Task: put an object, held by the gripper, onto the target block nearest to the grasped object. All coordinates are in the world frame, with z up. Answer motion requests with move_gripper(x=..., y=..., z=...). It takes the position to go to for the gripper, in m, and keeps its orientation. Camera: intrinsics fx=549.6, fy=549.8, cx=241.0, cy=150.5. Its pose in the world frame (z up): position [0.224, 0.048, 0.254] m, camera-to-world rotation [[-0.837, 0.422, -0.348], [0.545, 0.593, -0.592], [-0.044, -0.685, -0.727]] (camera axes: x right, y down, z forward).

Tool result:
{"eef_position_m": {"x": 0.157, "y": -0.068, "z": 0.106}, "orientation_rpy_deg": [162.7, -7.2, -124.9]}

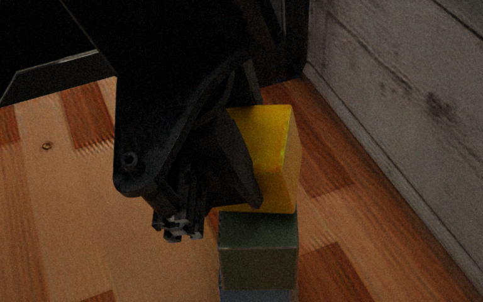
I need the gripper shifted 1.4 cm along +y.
move_gripper(x=0.157, y=-0.054, z=0.106)

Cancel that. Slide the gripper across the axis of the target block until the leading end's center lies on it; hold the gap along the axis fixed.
move_gripper(x=0.164, y=-0.060, z=0.106)
